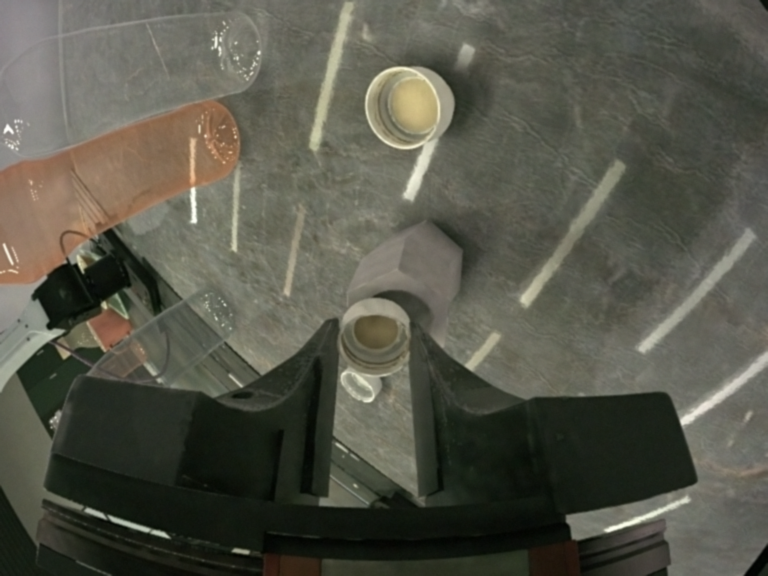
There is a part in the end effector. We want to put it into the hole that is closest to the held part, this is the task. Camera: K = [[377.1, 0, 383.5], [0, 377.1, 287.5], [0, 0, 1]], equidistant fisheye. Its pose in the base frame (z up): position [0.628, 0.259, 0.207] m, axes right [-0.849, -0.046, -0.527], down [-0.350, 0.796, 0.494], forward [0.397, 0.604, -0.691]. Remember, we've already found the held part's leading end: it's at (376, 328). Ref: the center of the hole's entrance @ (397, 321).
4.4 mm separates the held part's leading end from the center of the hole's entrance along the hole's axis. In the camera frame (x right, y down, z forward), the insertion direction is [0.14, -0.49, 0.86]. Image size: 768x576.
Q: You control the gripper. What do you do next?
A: Tilt the part's back end 7° left and 7° to the far side, pivoting on its leading end. Move the part 8 mm right and 3 mm to the near side. Then guide it straight in.
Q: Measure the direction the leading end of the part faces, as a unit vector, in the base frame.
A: [0.50, 0.23, -0.83]
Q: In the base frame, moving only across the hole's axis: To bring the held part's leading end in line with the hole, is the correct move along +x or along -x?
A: -x
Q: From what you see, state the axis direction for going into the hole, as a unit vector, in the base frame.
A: [0.39, 0.12, -0.91]
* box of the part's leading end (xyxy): [341, 296, 410, 357]
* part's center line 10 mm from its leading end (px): (375, 340)
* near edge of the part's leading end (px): (382, 297)
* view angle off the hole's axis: 35°
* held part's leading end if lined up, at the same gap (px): (395, 327)
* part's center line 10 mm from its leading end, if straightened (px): (372, 342)
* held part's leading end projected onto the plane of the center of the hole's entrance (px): (377, 322)
